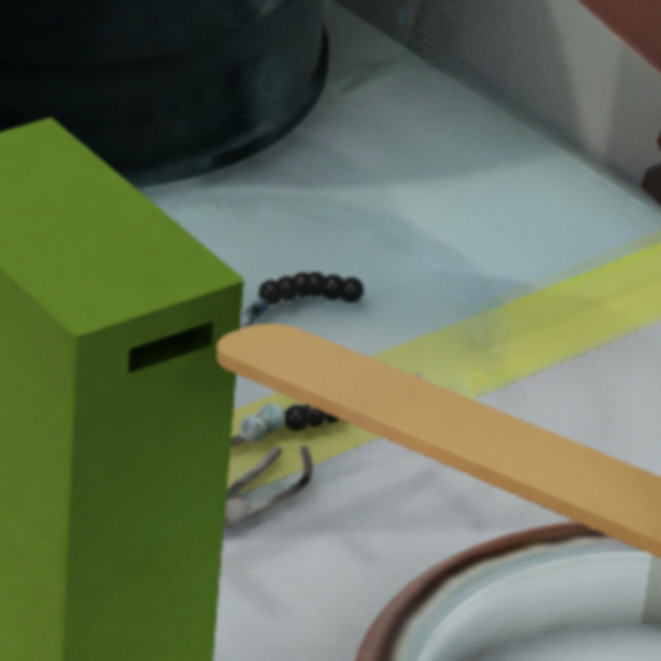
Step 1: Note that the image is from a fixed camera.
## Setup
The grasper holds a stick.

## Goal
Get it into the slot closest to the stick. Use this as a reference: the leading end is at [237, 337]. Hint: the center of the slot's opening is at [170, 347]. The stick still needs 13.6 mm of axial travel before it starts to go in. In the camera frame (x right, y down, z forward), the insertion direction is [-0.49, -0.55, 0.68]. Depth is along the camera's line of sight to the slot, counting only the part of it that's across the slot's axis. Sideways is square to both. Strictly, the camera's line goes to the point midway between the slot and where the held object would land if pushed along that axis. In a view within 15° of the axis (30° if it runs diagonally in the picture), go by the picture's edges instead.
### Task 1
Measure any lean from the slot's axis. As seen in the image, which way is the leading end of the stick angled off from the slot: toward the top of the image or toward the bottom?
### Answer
bottom

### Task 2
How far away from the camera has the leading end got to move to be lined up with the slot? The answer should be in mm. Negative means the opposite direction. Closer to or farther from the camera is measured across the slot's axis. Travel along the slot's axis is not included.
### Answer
8.1

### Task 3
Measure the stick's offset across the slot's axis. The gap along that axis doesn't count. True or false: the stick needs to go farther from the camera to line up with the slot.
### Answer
True

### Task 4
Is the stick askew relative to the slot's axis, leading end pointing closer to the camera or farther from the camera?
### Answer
farther

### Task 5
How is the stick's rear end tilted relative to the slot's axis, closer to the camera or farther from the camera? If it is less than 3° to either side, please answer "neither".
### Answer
closer
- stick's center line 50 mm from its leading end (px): [570, 478]
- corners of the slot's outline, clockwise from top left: [129, 349], [213, 321], [211, 345], [128, 373]
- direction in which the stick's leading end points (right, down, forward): [-0.54, -0.33, 0.78]
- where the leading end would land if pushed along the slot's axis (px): [165, 276]
